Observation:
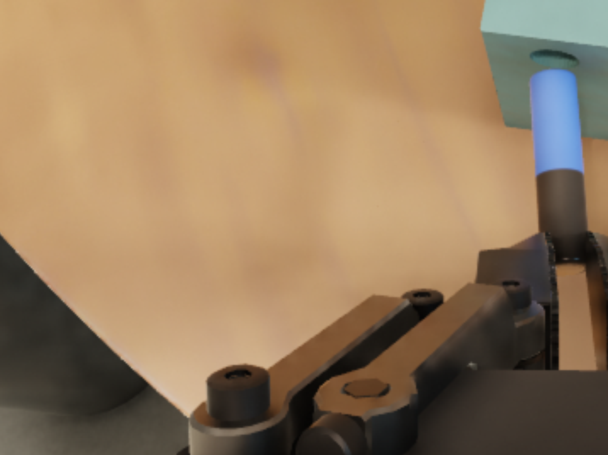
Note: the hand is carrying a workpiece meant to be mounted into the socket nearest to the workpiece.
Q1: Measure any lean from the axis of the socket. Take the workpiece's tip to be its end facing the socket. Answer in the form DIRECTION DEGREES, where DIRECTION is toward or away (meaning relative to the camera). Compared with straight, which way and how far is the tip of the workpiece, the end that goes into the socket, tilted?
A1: away 7.4
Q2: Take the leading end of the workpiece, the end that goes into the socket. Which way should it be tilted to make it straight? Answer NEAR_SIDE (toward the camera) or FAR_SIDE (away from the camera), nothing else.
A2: NEAR_SIDE
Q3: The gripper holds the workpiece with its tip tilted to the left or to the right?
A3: The tip is tilted to the left.
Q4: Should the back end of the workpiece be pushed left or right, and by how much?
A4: Left, 11.7°
